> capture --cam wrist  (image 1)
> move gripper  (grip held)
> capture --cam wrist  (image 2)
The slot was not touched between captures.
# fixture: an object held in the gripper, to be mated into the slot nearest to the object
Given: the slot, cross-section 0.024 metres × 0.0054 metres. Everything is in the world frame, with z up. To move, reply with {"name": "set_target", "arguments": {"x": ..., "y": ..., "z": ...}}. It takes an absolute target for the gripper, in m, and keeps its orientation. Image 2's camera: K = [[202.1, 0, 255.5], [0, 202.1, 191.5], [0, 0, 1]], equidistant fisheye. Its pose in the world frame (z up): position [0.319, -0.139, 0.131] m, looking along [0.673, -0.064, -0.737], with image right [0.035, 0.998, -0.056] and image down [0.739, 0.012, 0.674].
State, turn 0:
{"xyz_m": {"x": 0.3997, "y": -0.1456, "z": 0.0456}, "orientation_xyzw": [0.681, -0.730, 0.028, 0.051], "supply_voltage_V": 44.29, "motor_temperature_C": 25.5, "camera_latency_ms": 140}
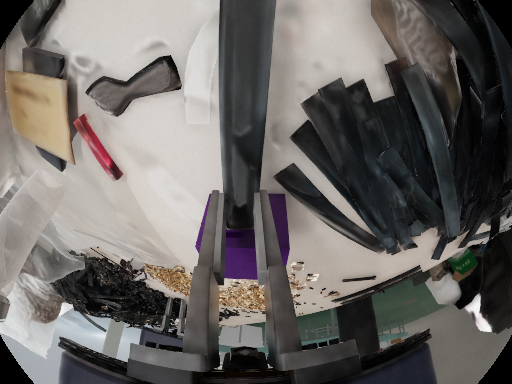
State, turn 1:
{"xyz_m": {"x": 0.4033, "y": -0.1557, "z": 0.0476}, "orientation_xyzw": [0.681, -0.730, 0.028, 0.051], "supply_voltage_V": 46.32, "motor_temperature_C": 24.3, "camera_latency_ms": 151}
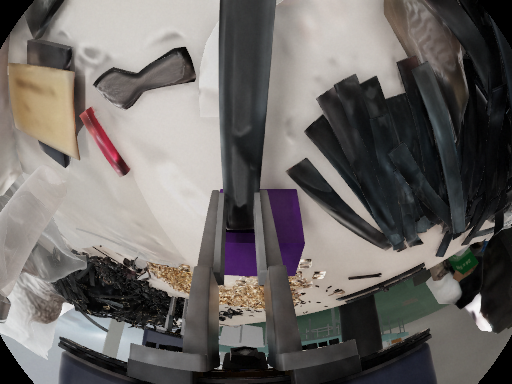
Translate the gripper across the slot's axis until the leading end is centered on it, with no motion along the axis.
{"name": "set_target", "arguments": {"x": 0.4033, "y": -0.1559, "z": 0.0481}}
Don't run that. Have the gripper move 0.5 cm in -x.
{"name": "set_target", "arguments": {"x": 0.3983, "y": -0.1557, "z": 0.0476}}
